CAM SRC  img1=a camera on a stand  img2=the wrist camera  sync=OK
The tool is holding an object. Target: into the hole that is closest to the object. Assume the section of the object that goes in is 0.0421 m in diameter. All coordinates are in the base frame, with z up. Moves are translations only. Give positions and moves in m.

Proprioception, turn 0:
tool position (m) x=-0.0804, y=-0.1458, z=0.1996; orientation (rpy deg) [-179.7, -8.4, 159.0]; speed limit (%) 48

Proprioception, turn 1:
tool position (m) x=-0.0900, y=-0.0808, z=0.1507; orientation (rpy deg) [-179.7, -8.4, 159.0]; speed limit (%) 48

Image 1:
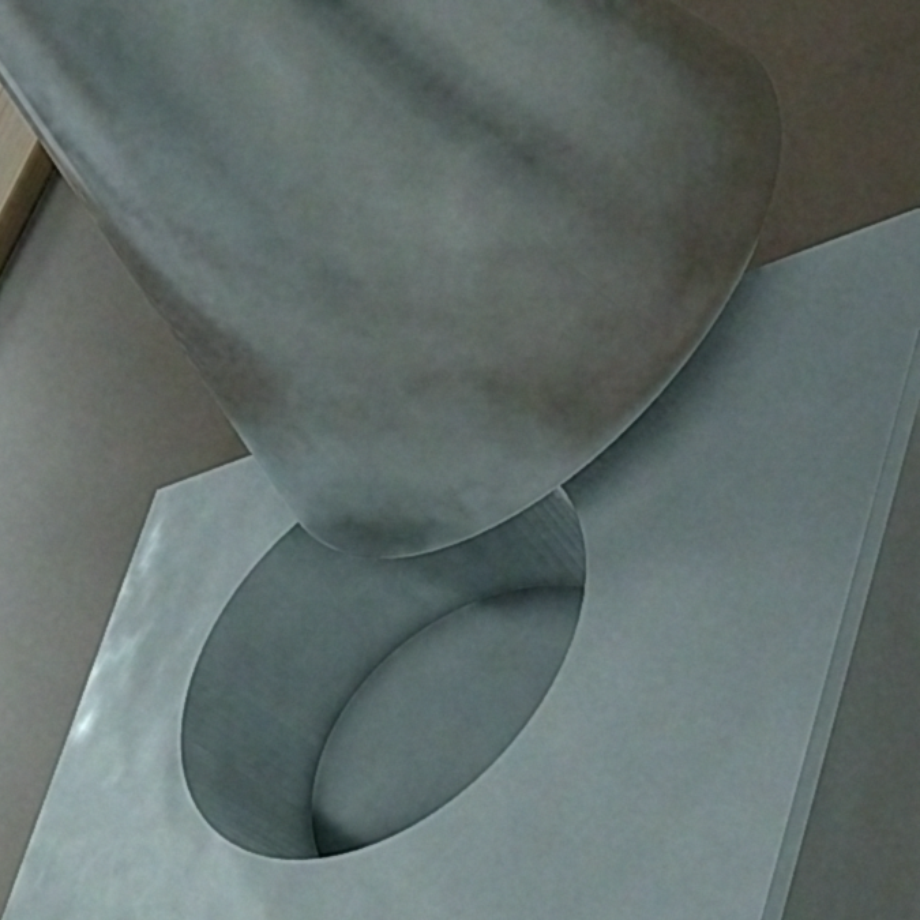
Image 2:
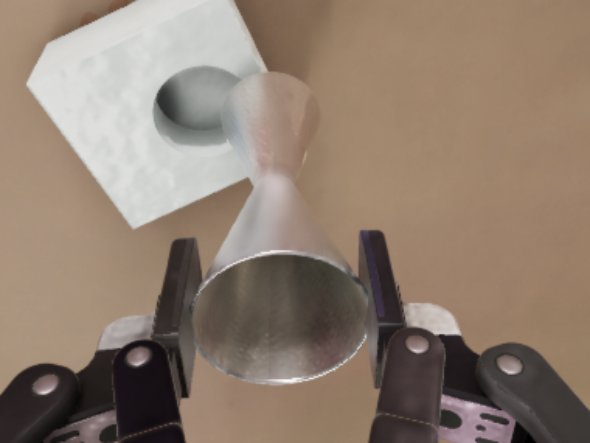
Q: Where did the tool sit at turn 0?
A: x=-0.0804, y=-0.1458, z=0.1996
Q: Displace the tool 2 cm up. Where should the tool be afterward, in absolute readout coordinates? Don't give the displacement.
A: x=-0.0900, y=-0.0808, z=0.1707
